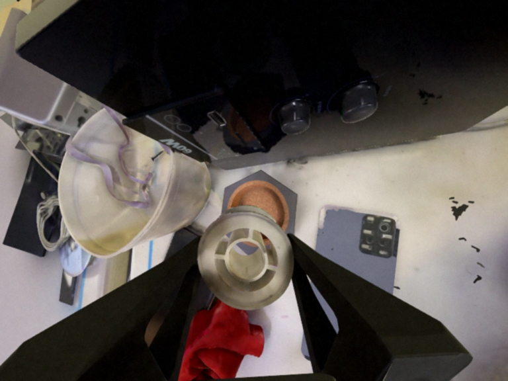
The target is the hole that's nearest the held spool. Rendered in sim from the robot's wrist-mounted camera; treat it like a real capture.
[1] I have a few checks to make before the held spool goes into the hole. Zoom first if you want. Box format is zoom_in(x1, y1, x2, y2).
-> zoom_in(170, 120, 350, 300)
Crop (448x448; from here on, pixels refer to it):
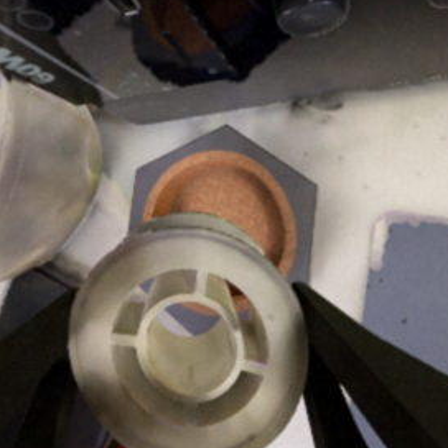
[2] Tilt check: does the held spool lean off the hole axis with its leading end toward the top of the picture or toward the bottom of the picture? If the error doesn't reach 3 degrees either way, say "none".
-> up
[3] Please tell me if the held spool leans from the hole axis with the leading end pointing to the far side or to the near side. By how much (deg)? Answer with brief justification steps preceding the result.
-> Leading end at [189, 304]
30 mm back along its center line: [188, 342]
If it were straight, that would be at [149, 326]
The difference has a component of 31.1 px to the near side
At about 3.84 px/mm, that's 31.1 / 3.84 = 8.1 mm
Its rear end leans asin(8.1 / 30) = 16° that way, so its leading end points to the far side
=> far side, 16 degrees
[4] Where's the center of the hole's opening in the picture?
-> [214, 230]
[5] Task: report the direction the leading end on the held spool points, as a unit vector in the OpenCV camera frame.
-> [-0.03, 0.01, 1.00]
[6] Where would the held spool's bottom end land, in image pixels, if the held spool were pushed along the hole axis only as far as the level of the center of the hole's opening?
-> [221, 286]
